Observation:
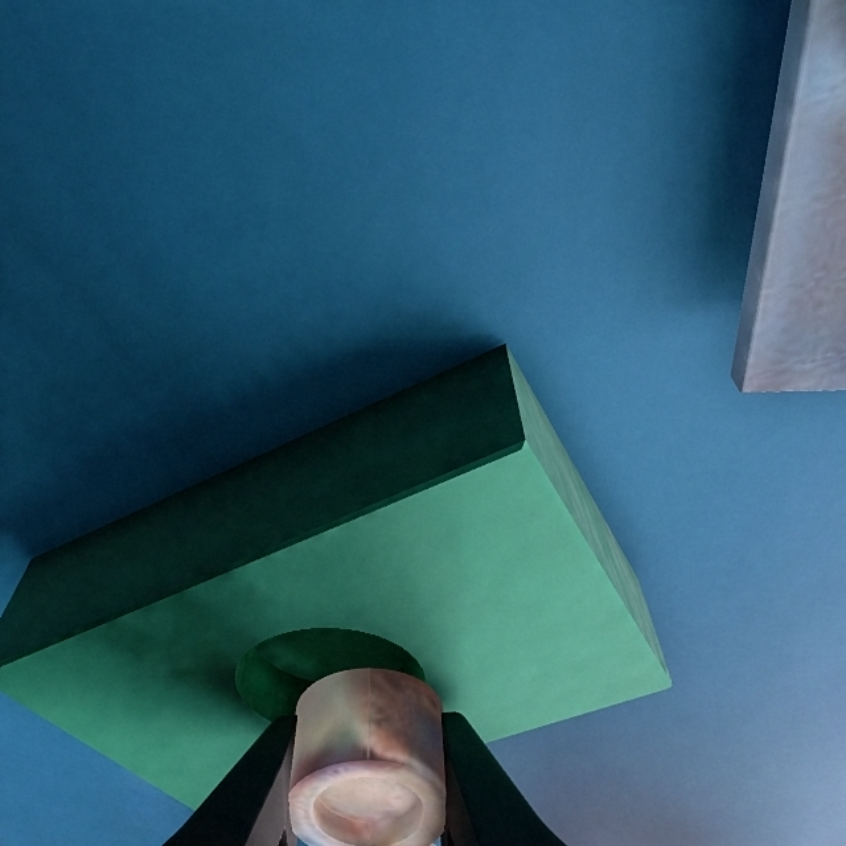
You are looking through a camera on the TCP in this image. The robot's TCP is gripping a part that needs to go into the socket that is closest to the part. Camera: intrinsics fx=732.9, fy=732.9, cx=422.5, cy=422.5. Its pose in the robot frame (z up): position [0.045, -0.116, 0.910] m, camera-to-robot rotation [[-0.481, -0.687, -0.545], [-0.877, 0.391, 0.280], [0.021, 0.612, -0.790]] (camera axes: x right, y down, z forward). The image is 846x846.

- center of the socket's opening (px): (330, 686)
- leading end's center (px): (370, 715)
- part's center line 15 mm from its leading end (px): (366, 815)
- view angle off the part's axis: 54.3°
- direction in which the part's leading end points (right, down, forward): [-0.03, -0.54, 0.84]
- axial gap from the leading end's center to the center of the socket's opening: 1.1 mm
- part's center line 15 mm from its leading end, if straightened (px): (366, 820)
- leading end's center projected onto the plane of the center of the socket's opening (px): (370, 708)
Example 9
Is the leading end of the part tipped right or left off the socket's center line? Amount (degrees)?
left, 0.1°
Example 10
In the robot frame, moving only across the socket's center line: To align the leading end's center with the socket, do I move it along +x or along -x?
+x
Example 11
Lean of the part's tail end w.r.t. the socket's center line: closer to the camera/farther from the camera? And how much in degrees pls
closer, 5.2°
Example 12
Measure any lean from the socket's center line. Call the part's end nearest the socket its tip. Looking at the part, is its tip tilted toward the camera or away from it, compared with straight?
away
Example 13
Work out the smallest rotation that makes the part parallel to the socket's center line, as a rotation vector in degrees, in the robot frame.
[-3, -4, 0]
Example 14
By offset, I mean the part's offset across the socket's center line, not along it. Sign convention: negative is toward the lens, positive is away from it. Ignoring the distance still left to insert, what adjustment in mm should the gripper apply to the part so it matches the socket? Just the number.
-5.6
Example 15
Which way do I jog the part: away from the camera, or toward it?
toward
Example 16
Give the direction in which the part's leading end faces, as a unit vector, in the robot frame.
[-0.07, 0.05, -1.00]
